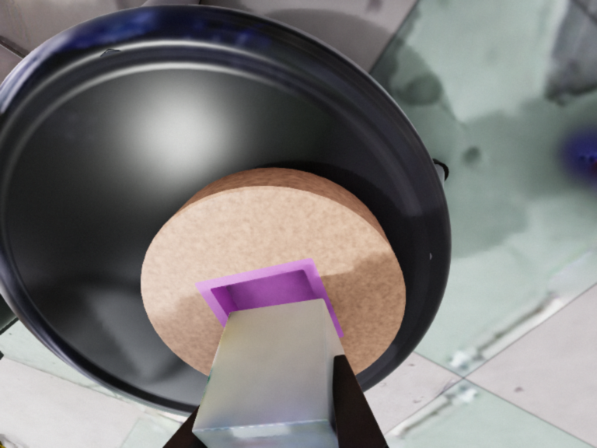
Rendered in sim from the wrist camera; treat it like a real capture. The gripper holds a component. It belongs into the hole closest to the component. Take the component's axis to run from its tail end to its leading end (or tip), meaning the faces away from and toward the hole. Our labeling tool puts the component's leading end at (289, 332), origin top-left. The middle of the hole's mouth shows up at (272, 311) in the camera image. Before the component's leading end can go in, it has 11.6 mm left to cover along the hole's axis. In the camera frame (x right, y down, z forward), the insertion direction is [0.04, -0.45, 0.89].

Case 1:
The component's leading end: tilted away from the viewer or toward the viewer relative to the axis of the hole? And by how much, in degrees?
toward, 4°
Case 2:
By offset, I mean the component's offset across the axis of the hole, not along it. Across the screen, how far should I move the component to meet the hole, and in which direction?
8.3 mm to the left
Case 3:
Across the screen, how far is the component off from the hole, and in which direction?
8.3 mm to the right
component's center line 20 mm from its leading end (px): (284, 380)
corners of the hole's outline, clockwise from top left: (210, 289), (304, 265), (330, 331), (245, 349)
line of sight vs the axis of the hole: 44°
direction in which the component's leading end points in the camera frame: [0.05, -0.50, 0.87]
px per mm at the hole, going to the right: 2.3
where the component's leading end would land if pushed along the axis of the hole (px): (290, 312)
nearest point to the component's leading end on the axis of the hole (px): (269, 331)
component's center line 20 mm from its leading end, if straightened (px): (285, 377)
